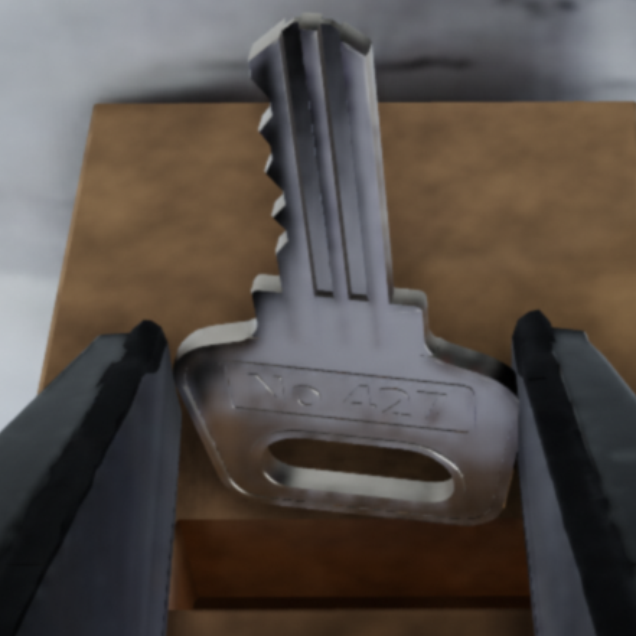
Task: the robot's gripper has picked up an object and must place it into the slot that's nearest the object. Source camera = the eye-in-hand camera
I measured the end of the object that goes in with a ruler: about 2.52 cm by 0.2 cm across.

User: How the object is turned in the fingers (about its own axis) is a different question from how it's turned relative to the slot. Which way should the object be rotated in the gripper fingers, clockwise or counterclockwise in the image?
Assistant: Counterclockwise
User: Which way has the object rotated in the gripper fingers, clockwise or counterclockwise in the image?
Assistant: Clockwise
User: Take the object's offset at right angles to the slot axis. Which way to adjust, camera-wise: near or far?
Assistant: Near.
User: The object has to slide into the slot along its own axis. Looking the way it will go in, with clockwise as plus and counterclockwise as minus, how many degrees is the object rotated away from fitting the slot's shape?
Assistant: +8°
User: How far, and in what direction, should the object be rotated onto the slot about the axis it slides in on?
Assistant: 8 degrees counterclockwise
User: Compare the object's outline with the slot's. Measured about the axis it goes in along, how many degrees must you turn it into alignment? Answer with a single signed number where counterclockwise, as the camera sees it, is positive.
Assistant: +8 degrees
